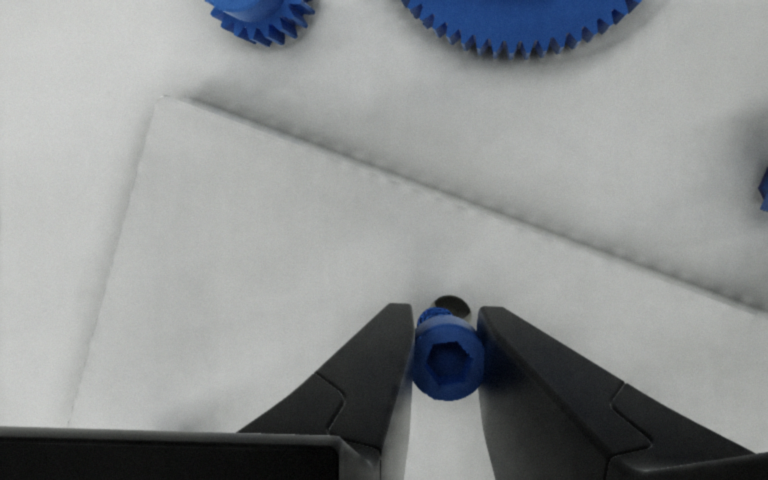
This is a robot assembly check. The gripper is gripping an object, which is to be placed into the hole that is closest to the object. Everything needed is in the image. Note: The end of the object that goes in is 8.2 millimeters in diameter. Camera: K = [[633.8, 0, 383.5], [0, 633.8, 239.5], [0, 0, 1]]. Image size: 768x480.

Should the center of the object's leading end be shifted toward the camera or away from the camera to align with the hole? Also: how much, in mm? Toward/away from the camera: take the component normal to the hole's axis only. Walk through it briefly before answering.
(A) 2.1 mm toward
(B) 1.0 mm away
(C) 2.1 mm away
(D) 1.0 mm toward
Leading end at [436, 325], hole at [449, 316]
Gap along the axis ≈ 1.9 mm
Pushed straight in, it lands at [437, 323]
Its miss has a component of 9.8 px away from the camera
Scale that way ≈ 4.66 px/mm
Offset = 9.8 / 4.66 = 2.1 mm
So: A

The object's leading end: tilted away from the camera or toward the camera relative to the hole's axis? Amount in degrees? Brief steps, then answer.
Leading end at [436, 325]
20 mm back along its center line: [445, 350]
If it were straight, that would be at [425, 356]
The difference has a component of 12.0 px toward the camera
At about 5.5 px/mm, that's 12.0 / 5.5 = 2.2 mm
Its back end leans asin(2.2 / 20) = 6° that way, so its leading end points away from the camera
So: 6 degrees away

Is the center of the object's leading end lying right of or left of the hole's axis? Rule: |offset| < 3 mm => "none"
none

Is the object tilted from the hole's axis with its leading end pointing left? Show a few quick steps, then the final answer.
Leading end at [436, 325]
20 mm back along its center line: [445, 350]
If it were straight, that would be at [425, 356]
The difference has a component of 16.8 px right
At about 5.81 px/mm, that's 16.8 / 5.81 = 2.9 mm
Its back end leans asin(2.9 / 20) = 8° that way, so its leading end points left
So: Yes

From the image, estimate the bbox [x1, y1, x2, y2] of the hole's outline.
[428, 295, 470, 337]

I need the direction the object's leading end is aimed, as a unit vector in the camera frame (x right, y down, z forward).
[0.01, -0.08, 1.00]

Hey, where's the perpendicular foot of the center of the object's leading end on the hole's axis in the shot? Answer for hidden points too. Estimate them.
[448, 319]
